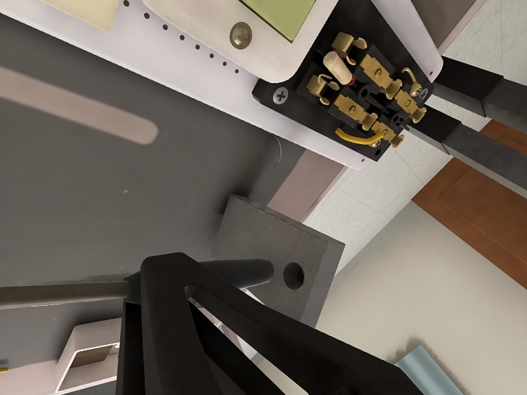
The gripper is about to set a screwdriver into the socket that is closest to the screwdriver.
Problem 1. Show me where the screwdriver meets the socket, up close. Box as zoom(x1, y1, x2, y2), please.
zoom(150, 180, 300, 330)
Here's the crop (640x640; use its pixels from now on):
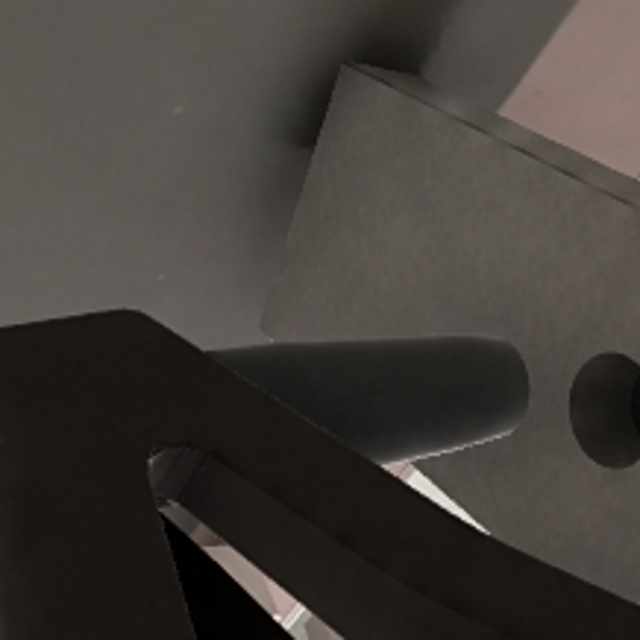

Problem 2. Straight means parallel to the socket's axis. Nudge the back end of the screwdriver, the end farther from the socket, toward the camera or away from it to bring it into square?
Away from it

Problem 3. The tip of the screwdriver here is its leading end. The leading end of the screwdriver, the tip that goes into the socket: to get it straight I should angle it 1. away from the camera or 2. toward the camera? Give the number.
2

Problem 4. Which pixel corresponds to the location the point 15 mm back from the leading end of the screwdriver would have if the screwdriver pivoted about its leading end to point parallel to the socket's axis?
(400, 387)

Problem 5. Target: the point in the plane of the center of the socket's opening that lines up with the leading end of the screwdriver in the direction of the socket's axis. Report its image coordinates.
(621, 381)

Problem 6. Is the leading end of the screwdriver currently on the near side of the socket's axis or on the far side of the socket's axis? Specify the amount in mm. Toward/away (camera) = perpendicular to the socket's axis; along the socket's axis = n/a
Near side, 1.9 mm

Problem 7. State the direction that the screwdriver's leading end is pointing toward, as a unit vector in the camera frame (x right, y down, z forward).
[0.66, 0.12, 0.74]

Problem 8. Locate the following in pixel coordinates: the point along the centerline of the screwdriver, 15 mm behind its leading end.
(406, 396)

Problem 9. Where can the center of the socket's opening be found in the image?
(611, 409)

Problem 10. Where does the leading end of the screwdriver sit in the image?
(503, 384)

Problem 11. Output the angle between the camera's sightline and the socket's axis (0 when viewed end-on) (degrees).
39 degrees

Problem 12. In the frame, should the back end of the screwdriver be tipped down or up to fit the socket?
up

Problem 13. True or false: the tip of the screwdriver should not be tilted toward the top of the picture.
True
